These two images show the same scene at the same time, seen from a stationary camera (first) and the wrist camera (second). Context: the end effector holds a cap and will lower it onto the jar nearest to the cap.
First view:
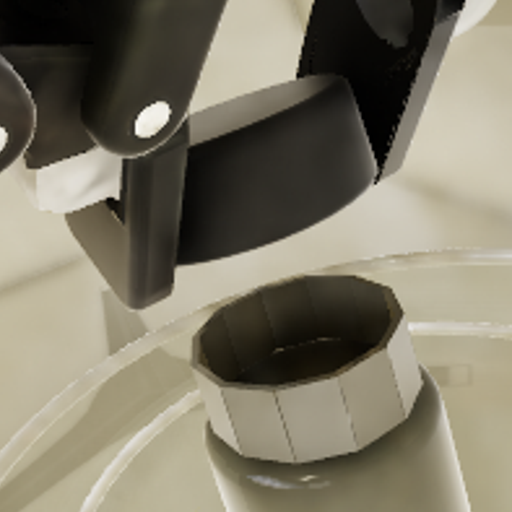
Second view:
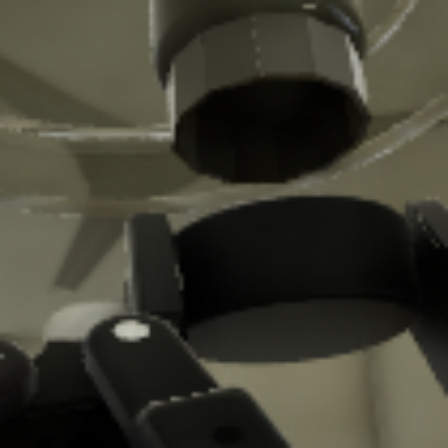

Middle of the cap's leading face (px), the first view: [251, 213]
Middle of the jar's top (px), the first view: [292, 326]
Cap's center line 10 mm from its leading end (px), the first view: [231, 158]
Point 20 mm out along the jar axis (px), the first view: [260, 221]
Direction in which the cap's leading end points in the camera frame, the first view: [0.36, 0.92, 0.15]
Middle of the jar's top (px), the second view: [271, 133]
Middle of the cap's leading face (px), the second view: [286, 240]
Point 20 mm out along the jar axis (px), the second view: [284, 230]
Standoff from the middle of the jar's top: 21.3 mm
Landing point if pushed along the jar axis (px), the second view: [272, 138]
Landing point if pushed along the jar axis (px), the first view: [285, 325]

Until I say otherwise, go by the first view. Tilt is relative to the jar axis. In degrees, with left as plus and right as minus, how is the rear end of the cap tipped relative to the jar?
+3.1°

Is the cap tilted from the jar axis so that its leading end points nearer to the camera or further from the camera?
Nearer

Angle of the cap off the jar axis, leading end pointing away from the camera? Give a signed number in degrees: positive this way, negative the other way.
-5.6
